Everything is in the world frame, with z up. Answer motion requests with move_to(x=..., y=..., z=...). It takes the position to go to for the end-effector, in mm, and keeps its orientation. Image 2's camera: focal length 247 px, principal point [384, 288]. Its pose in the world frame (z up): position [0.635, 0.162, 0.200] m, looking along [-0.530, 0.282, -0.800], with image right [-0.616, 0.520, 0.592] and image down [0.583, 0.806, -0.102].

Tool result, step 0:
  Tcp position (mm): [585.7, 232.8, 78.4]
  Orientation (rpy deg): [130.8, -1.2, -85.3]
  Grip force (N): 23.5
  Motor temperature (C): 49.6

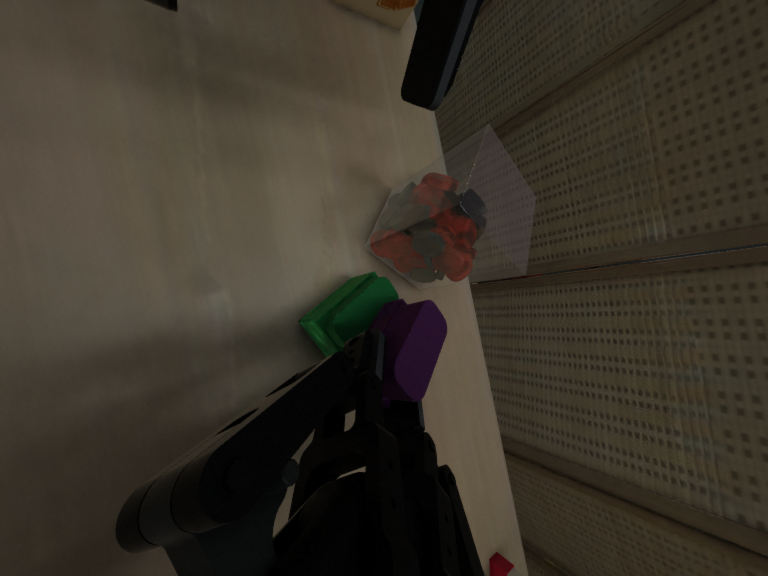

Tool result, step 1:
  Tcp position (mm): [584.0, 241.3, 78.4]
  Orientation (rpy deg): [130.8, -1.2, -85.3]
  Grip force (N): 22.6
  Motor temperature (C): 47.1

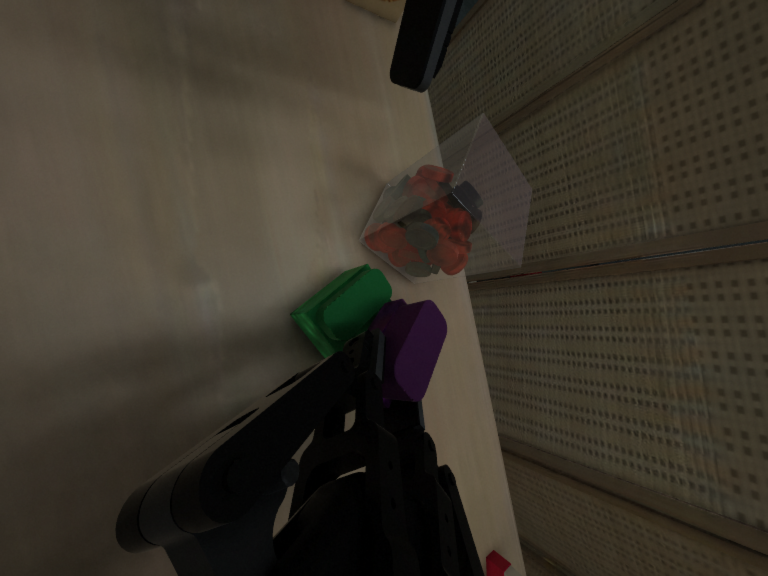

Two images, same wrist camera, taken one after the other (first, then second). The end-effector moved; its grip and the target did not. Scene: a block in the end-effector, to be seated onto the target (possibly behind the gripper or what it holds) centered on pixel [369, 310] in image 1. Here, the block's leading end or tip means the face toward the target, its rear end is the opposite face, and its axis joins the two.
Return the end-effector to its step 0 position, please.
move_to(x=585.7, y=232.8, z=78.4)
